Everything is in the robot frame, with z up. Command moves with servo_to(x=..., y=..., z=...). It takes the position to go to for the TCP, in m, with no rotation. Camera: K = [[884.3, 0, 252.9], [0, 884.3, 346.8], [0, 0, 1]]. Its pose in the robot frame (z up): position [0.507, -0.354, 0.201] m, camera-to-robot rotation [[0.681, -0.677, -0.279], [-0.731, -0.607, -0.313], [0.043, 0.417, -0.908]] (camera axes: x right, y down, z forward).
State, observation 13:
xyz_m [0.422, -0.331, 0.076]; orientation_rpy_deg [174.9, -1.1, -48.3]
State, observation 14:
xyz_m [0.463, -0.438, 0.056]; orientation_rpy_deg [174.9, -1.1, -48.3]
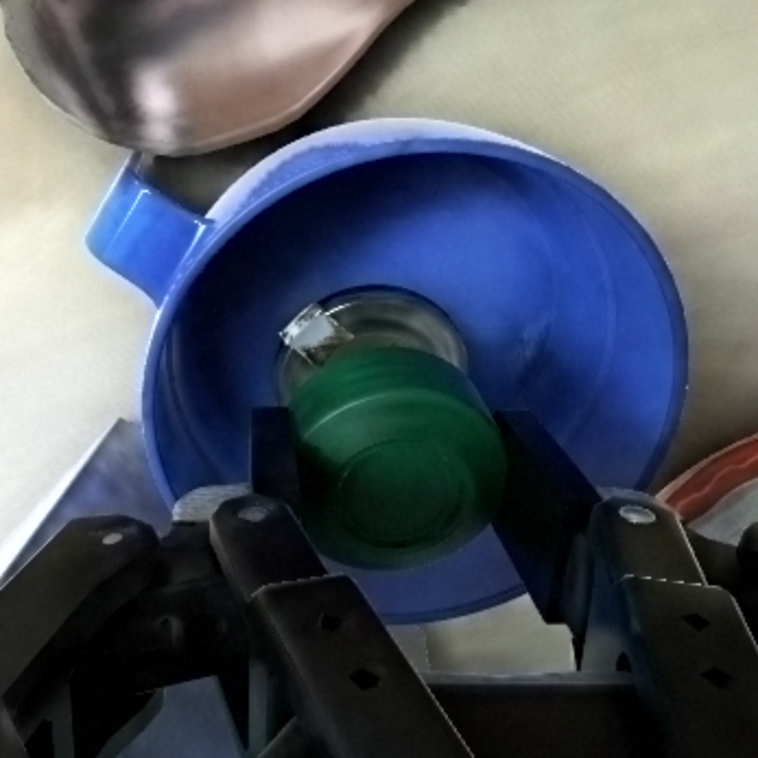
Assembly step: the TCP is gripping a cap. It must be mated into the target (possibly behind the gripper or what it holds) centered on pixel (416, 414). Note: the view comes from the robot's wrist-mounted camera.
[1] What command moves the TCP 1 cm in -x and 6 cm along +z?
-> servo_to(x=0.453, y=-0.438, z=0.116)
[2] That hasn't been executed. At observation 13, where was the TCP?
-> [0.422, -0.331, 0.076]
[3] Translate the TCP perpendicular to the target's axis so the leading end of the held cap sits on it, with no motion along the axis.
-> servo_to(x=0.470, y=-0.441, z=0.056)
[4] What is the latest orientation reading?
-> [174.9, -1.1, -48.3]
